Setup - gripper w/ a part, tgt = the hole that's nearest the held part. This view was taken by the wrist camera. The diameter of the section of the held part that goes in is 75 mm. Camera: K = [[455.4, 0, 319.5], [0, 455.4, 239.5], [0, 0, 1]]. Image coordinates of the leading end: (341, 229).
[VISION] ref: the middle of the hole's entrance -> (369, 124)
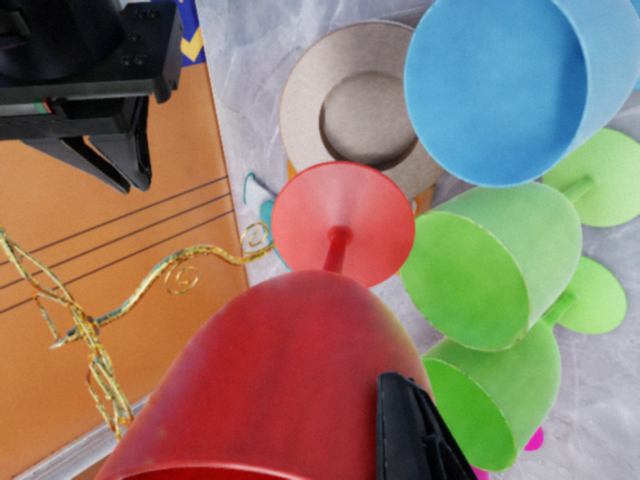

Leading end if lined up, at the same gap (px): (361, 196)

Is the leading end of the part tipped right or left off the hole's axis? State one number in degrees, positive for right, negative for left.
1
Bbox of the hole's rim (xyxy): [318, 70, 422, 173]
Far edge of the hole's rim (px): (362, 172)
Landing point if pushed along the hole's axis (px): (356, 148)

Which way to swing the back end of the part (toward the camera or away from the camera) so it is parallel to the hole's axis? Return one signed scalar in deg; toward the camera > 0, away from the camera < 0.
-1
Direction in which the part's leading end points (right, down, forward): [0.14, -0.47, 0.87]

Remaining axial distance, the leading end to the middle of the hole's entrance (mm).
Can't tell exactly when looking along the axis: roughly 129 to 166 mm. A side view would settle it.
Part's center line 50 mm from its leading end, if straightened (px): (332, 283)

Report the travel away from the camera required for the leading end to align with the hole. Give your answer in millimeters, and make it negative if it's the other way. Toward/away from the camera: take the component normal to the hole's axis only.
-20

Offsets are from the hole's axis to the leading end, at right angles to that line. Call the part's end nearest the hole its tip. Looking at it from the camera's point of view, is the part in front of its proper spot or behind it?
behind
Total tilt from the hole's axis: 1°
